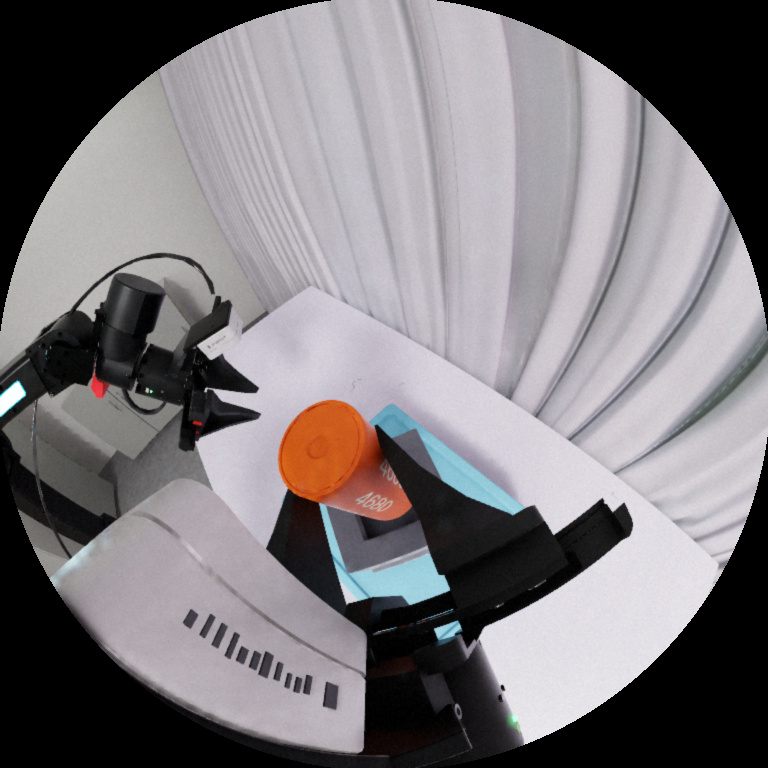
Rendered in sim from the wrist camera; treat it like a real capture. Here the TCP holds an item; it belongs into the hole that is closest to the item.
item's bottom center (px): (386, 487)
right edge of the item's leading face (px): (419, 483)
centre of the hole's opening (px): (384, 498)
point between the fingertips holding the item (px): (341, 453)
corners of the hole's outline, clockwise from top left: (343, 481), (402, 457), (428, 516), (364, 541)
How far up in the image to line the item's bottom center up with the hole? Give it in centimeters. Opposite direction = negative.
-0.41
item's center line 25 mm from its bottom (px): (370, 478)
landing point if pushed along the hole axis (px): (390, 493)
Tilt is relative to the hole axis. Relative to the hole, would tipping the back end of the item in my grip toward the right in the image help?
Yes
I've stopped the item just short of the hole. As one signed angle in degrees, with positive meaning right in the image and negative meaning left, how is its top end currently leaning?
-12°
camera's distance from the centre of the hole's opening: 20.4 cm
